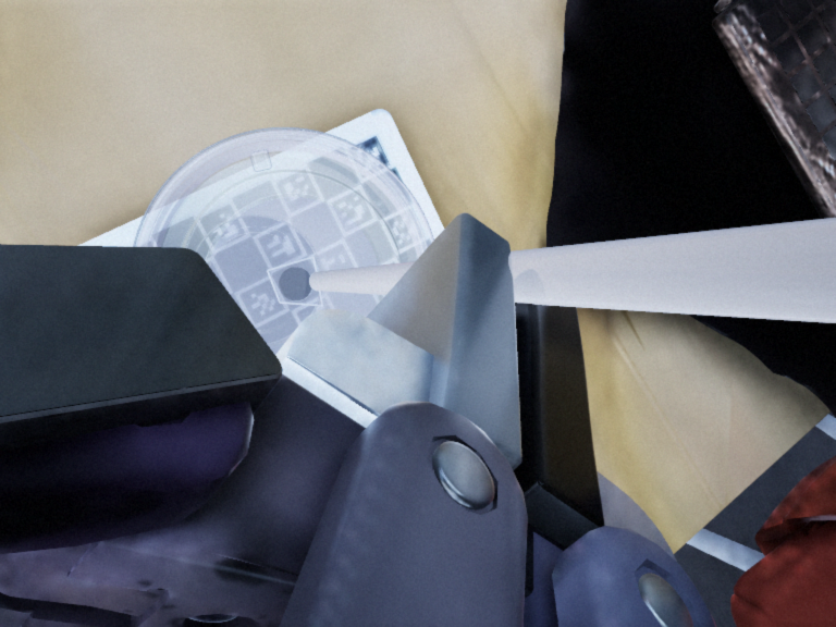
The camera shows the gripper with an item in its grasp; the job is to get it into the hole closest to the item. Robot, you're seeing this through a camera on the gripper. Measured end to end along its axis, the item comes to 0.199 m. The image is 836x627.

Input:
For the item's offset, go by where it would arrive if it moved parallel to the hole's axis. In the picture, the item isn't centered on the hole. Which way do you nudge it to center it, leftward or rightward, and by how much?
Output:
Leftward, 2.7 mm

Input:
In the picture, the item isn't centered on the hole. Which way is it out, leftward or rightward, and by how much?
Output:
Rightward, 2.7 mm

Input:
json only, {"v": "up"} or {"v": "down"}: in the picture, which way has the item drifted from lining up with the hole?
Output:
{"v": "up"}
